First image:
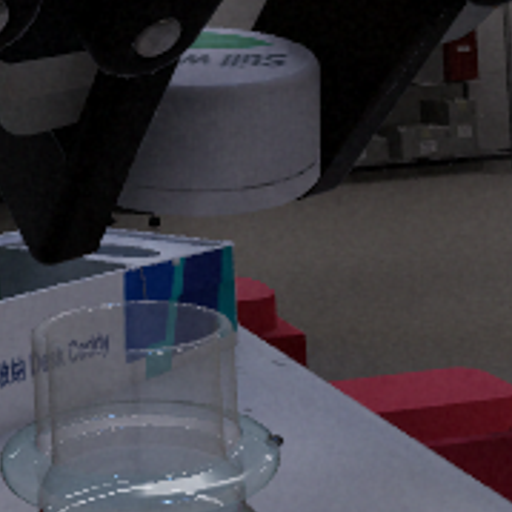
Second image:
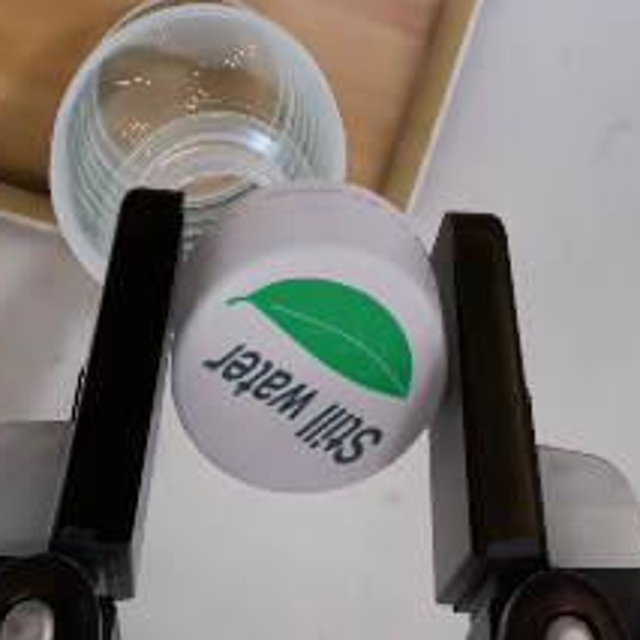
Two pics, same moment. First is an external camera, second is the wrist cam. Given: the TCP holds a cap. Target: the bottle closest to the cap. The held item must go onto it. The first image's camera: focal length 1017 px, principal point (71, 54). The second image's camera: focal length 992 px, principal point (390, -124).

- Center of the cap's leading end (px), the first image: (190, 166)
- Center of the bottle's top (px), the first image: (130, 324)
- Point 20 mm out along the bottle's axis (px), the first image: (121, 165)
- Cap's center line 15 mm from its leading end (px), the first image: (191, 55)
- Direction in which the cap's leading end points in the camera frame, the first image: [0.02, 0.97, 0.25]
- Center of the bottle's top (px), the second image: (218, 252)
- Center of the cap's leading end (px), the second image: (307, 297)
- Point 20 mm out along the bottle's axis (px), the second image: (226, 299)
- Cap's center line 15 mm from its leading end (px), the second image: (311, 373)
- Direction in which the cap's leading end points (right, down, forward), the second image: [-0.11, -0.16, 0.98]
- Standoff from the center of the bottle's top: 18.8 mm
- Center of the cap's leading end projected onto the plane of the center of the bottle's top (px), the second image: (289, 253)
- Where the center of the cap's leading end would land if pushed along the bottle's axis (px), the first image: (199, 310)
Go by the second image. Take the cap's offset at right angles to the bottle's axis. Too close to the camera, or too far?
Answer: Too far.
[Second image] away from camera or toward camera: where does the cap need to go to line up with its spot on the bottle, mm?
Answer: toward camera, 3.8 mm
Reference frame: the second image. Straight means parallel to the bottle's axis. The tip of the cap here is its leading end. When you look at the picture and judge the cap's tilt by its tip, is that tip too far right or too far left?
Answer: The tip is too far right.
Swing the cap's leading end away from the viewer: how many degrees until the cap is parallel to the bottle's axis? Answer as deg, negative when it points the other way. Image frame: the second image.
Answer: 11.4
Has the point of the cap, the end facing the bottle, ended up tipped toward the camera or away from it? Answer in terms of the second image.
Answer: Toward the camera
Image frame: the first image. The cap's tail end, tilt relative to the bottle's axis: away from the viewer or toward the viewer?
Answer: Toward
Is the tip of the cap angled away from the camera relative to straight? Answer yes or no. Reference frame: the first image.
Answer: yes
